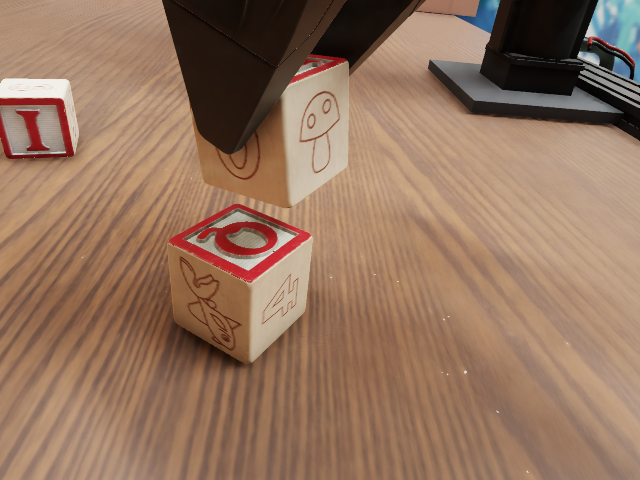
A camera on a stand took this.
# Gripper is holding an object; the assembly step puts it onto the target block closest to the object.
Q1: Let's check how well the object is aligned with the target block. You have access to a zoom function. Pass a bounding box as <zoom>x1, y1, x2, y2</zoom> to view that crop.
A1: <zoom>70, 50, 420, 400</zoom>
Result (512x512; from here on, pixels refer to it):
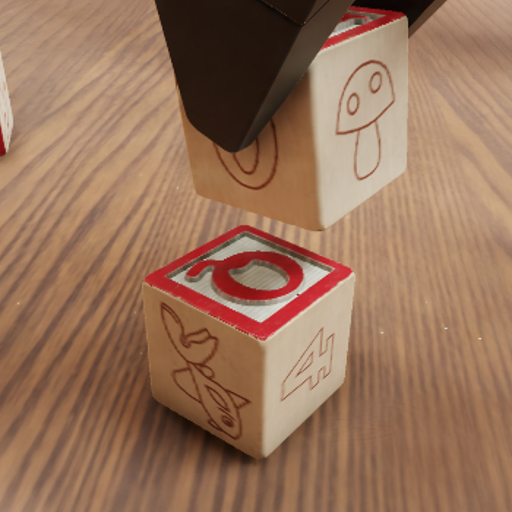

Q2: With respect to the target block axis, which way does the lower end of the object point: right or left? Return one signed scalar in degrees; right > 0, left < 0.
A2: 7

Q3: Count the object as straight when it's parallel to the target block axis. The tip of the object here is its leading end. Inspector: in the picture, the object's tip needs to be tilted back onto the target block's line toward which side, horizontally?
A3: Left

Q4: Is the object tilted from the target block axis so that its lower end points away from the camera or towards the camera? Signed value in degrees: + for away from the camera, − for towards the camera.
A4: 0

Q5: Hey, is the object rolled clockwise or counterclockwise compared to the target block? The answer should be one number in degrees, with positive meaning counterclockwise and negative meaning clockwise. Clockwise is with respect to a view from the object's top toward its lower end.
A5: -1

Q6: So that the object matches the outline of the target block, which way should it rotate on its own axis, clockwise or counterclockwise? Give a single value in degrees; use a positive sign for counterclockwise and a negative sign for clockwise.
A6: 1

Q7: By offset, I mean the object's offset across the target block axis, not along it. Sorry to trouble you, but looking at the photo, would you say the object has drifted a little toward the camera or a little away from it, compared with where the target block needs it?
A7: away

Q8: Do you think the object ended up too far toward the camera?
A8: No
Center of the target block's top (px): (252, 273)
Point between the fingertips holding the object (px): (277, 113)
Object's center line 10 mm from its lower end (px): (299, 133)
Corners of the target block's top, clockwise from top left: (136, 278), (243, 220), (359, 269), (264, 342)
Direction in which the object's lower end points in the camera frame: [0.02, 0.83, 0.55]
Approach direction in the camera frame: [-0.10, 0.84, 0.54]
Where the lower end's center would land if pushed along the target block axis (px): (299, 253)
